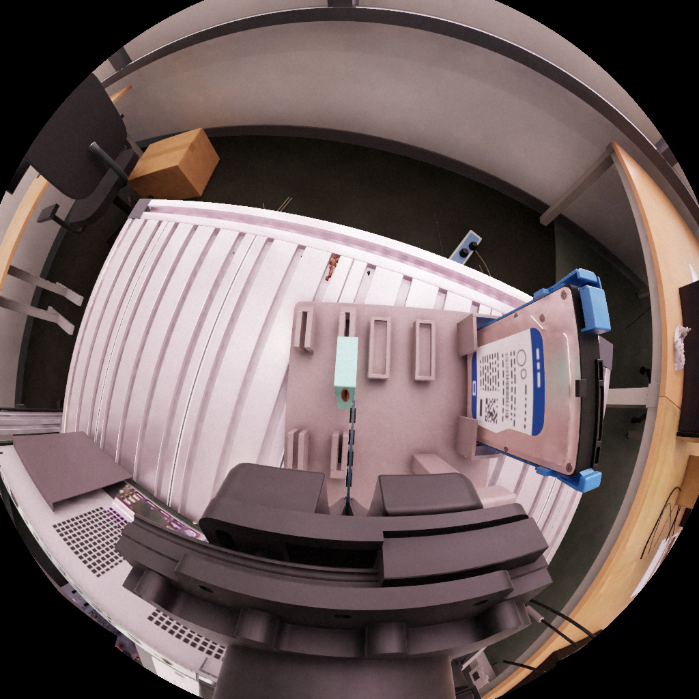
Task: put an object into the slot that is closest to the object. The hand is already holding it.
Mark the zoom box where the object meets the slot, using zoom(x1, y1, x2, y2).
zoom(270, 340, 470, 540)
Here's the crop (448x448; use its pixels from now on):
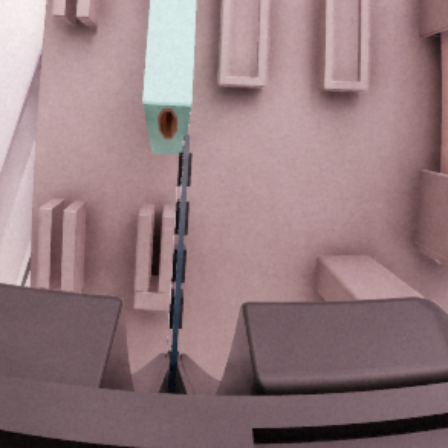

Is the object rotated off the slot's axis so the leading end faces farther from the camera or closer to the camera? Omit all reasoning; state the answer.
closer

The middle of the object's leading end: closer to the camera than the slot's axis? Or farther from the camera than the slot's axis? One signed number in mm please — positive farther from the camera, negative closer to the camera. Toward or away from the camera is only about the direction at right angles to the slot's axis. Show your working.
Leading end at (186, 138), slot at (167, 125)
Gap along the axis ≈ 3.2 mm
Pushed straight in, it lands at (186, 127)
Its miss has a component of 0.5 px farther from the camera
Scale that way ≈ 0.8 px/mm
Offset = 0.5 / 0.8 = 0.6 mm
So: +0.6
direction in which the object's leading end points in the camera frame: [0.06, -0.97, 0.26]
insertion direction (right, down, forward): [0.05, -0.92, 0.39]
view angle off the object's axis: 87°
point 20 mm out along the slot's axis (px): (163, 196)
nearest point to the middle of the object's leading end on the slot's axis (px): (167, 136)
